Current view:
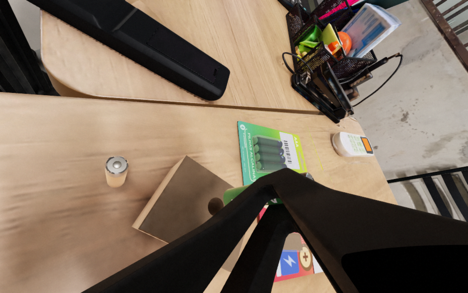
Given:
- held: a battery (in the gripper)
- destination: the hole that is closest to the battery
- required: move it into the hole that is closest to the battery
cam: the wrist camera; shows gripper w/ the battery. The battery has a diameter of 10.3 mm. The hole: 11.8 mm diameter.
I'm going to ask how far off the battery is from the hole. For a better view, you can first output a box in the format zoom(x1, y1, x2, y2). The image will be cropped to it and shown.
zoom(160, 160, 260, 260)
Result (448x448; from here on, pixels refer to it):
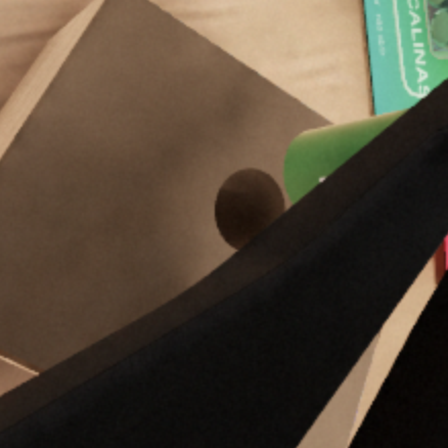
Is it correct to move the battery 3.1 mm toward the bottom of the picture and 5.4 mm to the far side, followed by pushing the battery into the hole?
Not yet. Tilt the battery's back end 12° to the near side, pivoting on its leading end. Then make that move, and guide it straight in.
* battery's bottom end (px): [312, 175]
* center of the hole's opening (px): [250, 209]
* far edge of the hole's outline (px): [285, 204]
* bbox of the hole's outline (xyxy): [214, 168, 285, 252]
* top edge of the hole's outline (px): [246, 168]
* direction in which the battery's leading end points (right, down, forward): [-0.72, 0.31, 0.62]
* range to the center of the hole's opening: 11.9 cm
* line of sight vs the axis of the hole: 28°
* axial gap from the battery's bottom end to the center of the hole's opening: 26.3 mm
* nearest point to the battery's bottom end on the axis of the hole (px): [352, 196]
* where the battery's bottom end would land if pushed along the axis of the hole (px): [216, 192]
